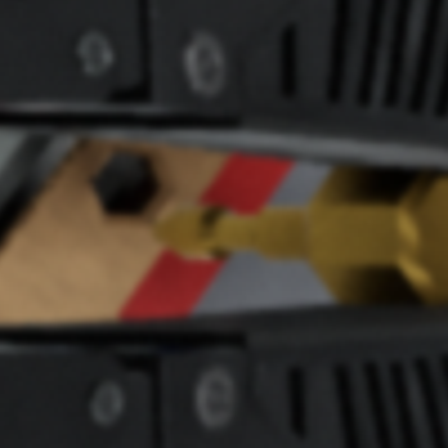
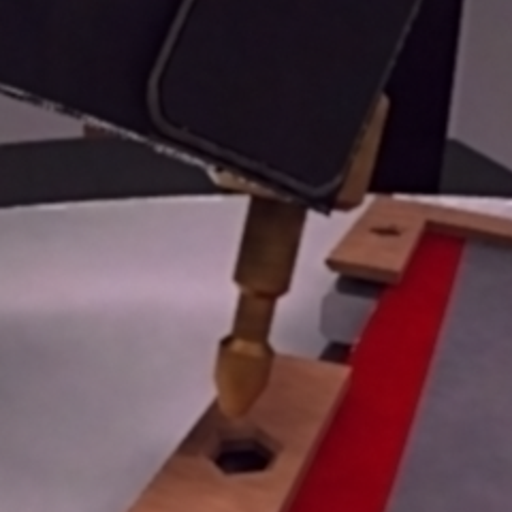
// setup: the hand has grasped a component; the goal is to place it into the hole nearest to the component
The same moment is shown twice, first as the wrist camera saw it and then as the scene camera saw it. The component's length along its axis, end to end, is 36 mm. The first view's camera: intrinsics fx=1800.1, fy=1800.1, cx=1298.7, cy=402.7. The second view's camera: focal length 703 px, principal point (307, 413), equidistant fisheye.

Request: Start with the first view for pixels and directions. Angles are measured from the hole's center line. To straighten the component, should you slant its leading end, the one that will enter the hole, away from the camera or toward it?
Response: away

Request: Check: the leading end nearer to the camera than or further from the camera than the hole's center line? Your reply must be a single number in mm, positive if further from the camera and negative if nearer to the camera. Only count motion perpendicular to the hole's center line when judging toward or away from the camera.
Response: -0.7

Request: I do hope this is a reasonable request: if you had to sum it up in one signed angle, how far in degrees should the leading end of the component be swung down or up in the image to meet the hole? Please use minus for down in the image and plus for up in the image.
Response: +14°

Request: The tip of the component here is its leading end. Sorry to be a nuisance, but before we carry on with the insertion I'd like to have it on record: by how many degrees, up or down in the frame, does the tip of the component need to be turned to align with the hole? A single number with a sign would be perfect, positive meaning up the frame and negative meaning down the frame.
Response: +14°

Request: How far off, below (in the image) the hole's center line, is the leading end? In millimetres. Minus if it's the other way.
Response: 3.8

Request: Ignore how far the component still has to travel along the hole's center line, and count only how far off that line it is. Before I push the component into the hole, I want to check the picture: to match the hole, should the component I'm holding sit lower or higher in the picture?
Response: higher
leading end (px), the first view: (158, 231)
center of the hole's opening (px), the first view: (132, 186)
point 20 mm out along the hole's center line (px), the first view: (253, 224)
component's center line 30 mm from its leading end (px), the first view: (401, 236)
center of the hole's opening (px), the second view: (241, 449)
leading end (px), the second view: (232, 414)
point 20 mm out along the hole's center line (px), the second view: (244, 293)
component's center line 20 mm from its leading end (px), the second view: (273, 231)
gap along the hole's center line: 7.5 mm
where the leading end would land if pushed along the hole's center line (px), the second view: (232, 469)
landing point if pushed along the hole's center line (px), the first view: (114, 216)
